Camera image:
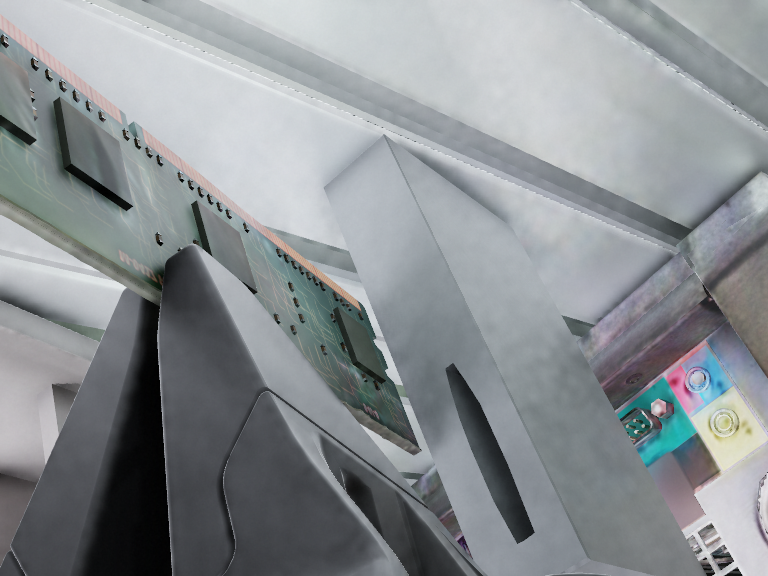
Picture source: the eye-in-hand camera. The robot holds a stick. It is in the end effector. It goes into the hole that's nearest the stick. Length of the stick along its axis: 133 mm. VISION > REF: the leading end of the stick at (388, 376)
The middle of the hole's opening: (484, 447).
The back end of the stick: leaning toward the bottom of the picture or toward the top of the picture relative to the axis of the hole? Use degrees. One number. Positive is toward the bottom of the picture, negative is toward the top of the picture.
-6.9
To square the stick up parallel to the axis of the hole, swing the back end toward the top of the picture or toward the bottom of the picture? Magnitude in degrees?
down, 6.9°
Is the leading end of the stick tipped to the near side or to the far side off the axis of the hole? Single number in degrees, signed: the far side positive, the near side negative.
6.6
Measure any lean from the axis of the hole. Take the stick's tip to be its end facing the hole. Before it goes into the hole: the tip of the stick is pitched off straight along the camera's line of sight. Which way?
Away from the lens
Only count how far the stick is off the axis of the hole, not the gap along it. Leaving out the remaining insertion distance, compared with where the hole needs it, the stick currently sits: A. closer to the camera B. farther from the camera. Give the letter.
B
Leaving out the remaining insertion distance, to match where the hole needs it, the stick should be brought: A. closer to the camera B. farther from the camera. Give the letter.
A
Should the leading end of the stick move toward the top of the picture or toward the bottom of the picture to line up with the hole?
down
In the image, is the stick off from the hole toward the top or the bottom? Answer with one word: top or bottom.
top
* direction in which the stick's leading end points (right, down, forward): [0.48, 0.41, 0.78]
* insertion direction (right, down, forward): [0.61, 0.32, 0.73]
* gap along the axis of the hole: 3.4 mm
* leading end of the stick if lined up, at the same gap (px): (473, 442)
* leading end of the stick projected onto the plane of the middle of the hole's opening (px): (399, 381)
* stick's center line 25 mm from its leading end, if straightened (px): (288, 334)
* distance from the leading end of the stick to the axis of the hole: 21.7 mm
